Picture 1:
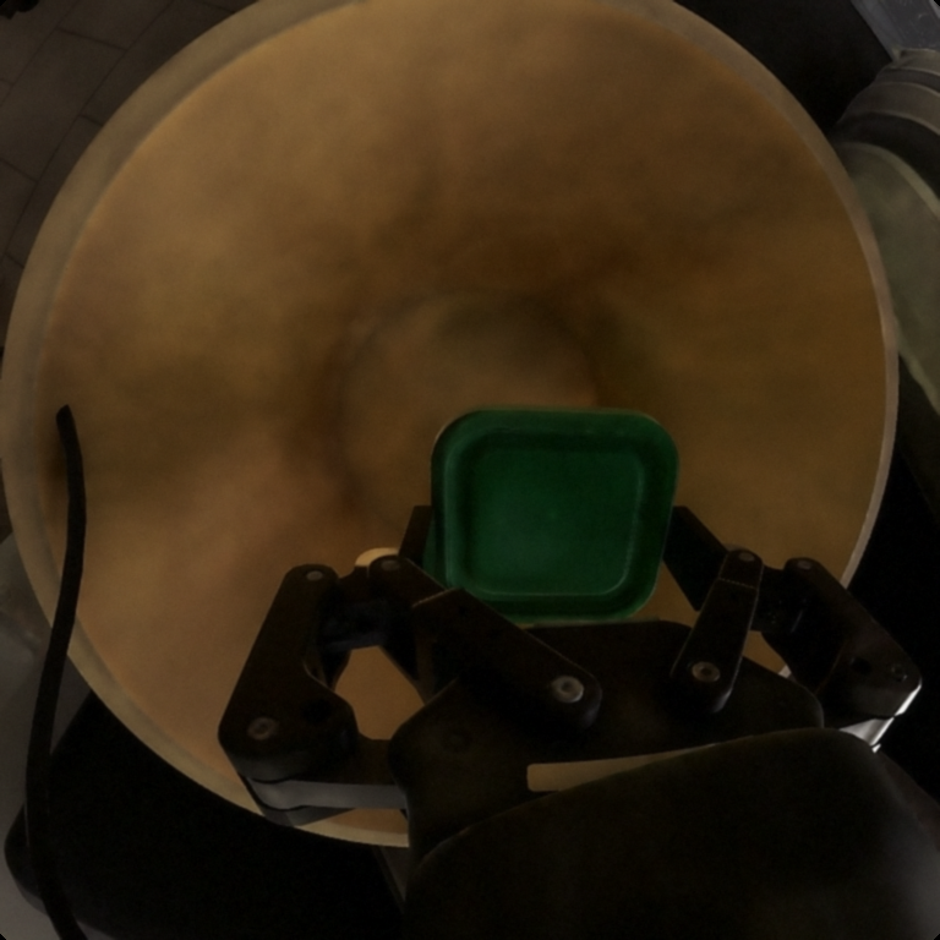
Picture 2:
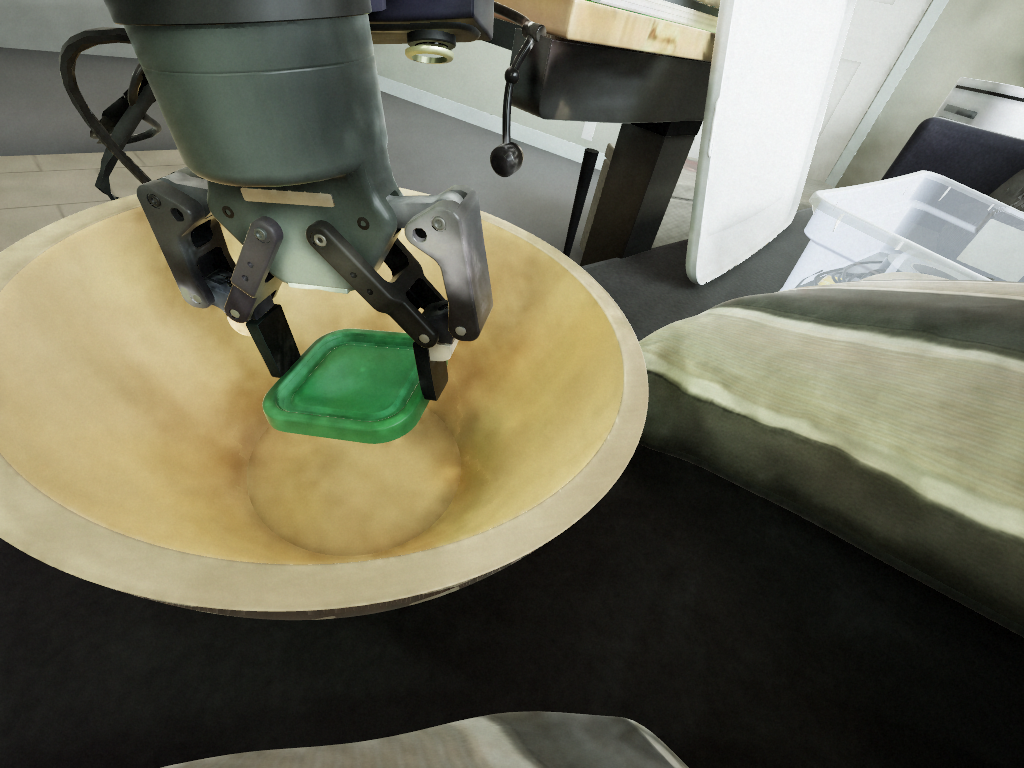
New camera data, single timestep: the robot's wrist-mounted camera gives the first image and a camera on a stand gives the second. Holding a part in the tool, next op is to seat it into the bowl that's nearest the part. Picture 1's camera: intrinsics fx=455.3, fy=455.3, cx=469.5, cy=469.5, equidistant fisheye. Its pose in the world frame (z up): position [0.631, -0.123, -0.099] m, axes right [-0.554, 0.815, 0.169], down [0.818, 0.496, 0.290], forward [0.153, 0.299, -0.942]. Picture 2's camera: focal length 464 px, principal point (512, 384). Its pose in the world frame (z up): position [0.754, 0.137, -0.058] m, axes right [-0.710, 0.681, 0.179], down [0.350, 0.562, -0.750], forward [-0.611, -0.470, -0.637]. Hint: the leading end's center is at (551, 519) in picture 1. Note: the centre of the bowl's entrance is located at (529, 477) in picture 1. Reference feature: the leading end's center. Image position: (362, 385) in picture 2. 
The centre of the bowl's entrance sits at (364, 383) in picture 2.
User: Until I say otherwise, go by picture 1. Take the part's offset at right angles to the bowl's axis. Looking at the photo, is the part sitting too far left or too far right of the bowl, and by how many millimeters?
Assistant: Too far right, 5.5 mm
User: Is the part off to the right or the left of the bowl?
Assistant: It's off to the right.
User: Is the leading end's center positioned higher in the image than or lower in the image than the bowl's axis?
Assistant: lower
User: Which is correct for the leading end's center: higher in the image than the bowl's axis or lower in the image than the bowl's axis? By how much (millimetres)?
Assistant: lower, 12.7 mm
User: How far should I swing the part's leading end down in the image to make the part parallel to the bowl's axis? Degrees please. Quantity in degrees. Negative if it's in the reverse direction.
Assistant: 2
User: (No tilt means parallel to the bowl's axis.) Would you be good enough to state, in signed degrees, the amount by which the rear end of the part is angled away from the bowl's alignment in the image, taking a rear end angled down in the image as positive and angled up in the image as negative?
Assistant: +2°
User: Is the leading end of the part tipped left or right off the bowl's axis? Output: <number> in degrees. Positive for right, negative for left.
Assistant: 13
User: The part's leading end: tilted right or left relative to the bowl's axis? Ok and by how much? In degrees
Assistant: right, 13°
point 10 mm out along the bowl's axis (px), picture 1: (537, 485)
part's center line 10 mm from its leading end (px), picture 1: (554, 532)
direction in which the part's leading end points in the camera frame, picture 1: [0.06, -0.33, 0.94]
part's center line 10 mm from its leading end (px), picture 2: (358, 371)
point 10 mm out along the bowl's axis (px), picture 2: (363, 370)
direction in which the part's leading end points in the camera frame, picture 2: [0.05, 0.76, 0.64]
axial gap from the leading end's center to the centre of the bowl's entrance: 11.1 mm
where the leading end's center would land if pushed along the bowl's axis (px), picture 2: (363, 399)
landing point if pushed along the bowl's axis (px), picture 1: (541, 508)
